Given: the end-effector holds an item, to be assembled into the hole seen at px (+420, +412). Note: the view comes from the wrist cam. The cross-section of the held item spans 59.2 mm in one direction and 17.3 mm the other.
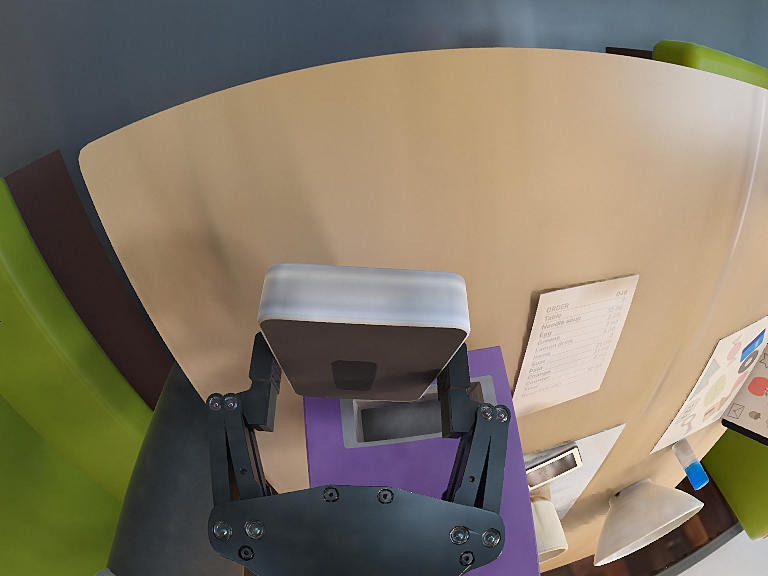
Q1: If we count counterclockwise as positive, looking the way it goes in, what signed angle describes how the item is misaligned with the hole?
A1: -7°

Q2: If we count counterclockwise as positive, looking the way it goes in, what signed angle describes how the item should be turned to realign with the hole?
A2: 7°

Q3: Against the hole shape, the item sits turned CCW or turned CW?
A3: CW

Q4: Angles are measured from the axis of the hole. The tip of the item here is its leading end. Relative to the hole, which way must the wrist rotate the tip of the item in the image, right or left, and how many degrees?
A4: Right, 8 degrees

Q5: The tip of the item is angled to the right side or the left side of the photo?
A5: It is angled to the left side.

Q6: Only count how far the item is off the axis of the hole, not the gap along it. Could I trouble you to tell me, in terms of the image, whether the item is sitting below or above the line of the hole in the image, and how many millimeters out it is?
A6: Above, 14.4 mm

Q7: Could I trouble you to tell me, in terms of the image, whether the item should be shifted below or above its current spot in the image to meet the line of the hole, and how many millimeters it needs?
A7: Below, 14.4 mm

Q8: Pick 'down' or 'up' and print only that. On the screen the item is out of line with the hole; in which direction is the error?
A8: up

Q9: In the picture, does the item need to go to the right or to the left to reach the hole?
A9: It needs to go to the right.

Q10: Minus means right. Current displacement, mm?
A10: 29.9 mm

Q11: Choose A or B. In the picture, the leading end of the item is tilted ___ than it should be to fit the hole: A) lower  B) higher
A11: A

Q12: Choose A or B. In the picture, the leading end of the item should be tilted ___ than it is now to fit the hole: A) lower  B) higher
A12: B
